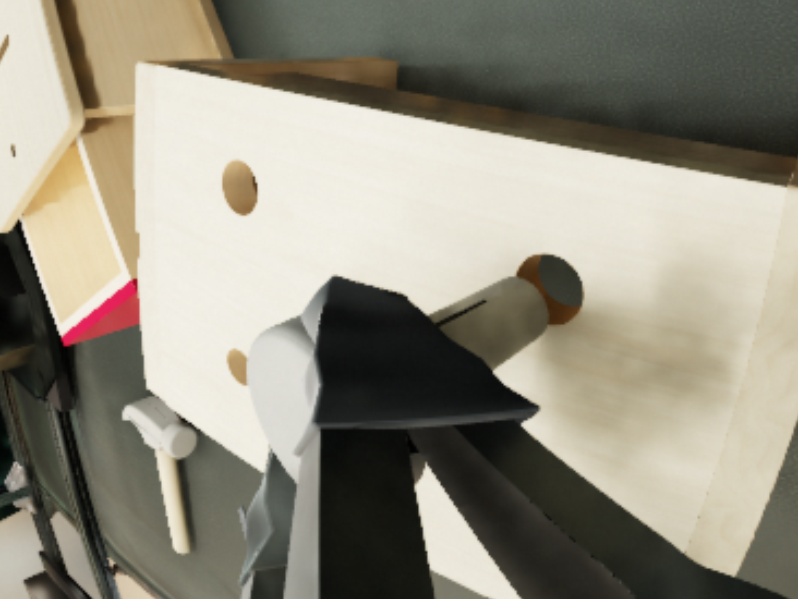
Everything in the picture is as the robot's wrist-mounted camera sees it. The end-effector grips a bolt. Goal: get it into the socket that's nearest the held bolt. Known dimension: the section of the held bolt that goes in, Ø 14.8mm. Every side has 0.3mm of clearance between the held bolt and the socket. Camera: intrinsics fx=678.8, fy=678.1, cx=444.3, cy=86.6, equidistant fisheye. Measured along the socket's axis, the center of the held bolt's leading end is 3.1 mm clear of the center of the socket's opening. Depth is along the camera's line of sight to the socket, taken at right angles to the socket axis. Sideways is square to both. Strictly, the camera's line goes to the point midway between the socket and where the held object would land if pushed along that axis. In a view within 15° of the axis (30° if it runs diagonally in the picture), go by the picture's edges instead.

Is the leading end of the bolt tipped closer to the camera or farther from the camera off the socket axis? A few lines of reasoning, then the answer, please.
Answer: If it were straight, the bolt would be seen about 33° from end-on
It's seen about 45° from end-on
Its back end leans 45 - 33 = 12° farther from the camera, so its leading end points closer to the camera
=> Closer

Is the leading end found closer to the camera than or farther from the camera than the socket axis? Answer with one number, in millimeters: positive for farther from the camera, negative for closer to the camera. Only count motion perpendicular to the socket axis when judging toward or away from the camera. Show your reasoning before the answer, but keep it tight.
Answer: Leading end at (520, 308), socket at (548, 290)
Gap along the axis ≈ 3.1 mm
Pushed straight in, it lands at (527, 303)
Its miss has a component of 24.9 px farther from the camera
Scale that way ≈ 4.11 px/mm
Offset = 24.9 / 4.11 = 6.1 mm
=> 6.1

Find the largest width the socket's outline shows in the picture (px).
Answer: 74

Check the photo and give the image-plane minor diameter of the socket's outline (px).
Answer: 65

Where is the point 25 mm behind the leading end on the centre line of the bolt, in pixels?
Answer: (436, 357)

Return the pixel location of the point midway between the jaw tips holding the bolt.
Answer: (310, 362)

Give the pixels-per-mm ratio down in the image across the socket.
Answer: 4.8

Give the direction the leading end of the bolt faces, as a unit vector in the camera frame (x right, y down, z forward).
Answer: [0.68, -0.13, 0.72]

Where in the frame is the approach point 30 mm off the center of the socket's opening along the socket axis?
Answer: (474, 343)
